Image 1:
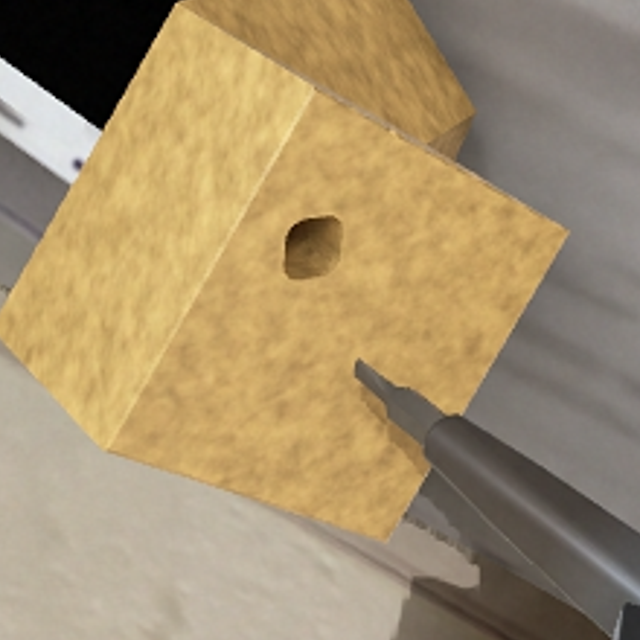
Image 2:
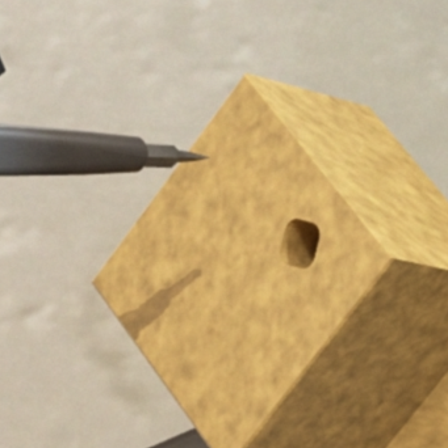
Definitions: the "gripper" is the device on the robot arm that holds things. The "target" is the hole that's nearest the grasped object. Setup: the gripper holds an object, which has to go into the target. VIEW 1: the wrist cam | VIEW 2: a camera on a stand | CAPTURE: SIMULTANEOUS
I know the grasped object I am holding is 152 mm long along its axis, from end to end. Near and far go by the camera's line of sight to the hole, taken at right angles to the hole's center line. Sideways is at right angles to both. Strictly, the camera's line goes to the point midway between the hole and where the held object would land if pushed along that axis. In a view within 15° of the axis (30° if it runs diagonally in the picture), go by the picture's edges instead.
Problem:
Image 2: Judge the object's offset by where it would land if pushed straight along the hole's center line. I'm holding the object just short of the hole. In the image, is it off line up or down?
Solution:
up
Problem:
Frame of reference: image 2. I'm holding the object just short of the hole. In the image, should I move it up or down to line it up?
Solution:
down
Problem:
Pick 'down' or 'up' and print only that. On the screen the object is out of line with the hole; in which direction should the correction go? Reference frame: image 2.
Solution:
down
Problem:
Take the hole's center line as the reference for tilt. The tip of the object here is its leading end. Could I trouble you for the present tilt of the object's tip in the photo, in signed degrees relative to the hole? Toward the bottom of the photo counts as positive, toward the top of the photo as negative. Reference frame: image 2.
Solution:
-9°
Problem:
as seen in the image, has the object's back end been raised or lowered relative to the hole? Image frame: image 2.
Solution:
it's been lowered.
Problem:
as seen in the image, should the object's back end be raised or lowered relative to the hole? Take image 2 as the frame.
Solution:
it should be raised.
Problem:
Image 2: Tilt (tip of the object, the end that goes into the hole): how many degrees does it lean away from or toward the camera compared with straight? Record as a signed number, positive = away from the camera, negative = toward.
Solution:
-8°
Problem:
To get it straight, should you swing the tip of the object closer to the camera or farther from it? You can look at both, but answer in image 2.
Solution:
farther
